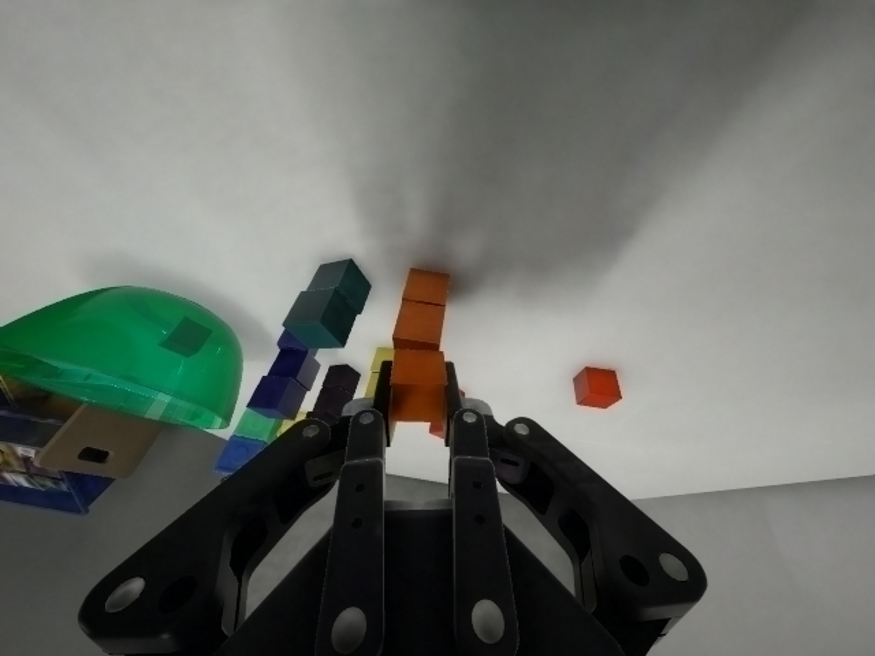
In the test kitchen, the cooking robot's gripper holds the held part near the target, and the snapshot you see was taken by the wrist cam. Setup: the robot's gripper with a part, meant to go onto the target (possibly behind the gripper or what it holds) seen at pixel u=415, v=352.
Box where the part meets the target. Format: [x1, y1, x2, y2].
[350, 310, 490, 450]
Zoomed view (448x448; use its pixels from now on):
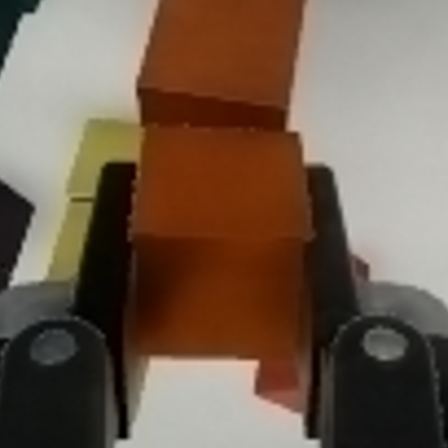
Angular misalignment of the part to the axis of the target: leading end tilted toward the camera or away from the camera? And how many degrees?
Away, 24°
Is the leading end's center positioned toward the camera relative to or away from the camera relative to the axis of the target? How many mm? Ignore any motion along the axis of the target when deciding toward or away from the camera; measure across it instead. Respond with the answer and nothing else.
Toward, 0.5 mm
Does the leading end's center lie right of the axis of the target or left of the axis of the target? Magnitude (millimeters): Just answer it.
Right, 2.9 mm
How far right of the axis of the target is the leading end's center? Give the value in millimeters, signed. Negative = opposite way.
2.9
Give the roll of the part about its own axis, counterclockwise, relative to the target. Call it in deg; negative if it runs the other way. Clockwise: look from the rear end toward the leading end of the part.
-1
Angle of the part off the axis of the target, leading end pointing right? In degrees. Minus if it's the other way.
-7
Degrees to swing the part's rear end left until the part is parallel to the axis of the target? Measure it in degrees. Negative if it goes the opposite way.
7
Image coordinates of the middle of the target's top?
(211, 136)
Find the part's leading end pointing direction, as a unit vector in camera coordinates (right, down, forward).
[-0.05, -0.53, 0.85]
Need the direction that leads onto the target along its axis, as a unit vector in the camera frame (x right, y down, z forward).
[0.14, -0.81, 0.57]
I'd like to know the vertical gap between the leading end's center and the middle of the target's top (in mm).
9.4 mm
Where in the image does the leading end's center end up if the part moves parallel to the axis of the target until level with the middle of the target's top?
(228, 138)
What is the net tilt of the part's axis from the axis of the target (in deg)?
25°
